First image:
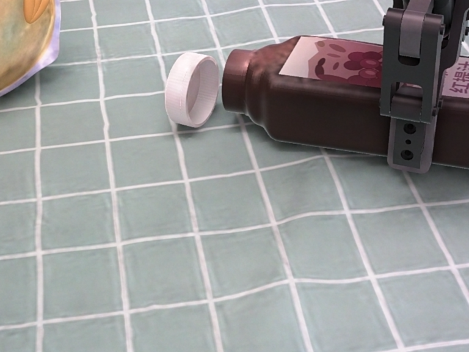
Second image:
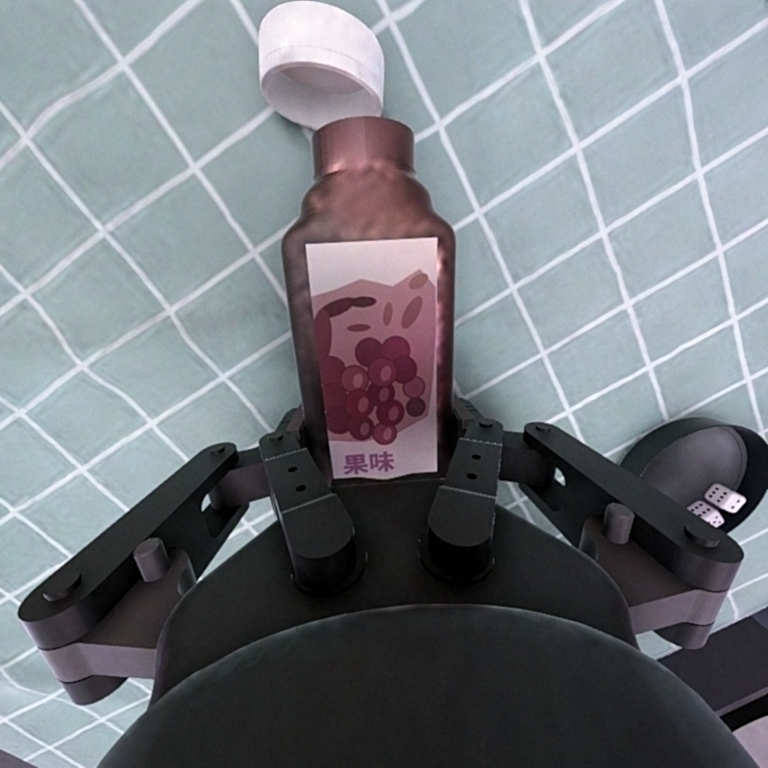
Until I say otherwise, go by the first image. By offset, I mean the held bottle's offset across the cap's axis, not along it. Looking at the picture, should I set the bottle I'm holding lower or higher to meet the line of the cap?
lower
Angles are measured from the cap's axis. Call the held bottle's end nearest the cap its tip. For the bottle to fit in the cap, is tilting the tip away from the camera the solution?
Yes
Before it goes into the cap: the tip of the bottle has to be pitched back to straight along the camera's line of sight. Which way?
Away from the lens
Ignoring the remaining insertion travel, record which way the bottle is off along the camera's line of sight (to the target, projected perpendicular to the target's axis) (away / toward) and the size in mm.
Away, 10 mm
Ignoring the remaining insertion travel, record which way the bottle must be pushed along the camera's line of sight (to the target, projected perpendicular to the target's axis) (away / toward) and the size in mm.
Toward, 10 mm
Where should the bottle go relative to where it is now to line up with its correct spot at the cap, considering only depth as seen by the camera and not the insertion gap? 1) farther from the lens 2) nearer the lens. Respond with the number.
2
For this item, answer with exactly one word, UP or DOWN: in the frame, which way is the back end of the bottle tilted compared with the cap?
UP
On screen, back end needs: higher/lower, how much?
Lower, 5°
